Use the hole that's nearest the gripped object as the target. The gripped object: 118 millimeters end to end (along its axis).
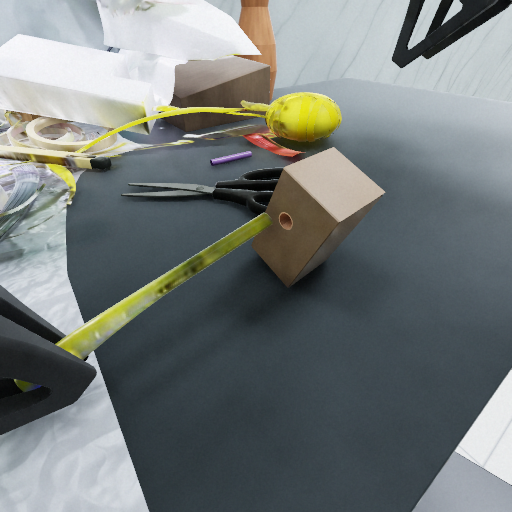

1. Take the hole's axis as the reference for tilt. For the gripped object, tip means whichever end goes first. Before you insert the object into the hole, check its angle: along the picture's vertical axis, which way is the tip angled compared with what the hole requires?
Up
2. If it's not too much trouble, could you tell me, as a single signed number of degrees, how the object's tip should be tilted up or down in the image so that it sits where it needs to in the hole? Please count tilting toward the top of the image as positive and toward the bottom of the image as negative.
-5°
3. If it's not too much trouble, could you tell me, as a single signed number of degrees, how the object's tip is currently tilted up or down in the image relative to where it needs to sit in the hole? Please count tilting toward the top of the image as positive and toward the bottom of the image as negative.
+5°
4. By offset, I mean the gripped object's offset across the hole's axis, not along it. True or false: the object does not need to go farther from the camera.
True
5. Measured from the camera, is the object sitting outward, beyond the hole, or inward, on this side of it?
Outward
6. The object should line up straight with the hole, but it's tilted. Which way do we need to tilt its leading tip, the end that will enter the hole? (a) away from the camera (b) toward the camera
a
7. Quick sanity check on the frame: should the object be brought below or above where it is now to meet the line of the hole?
Below
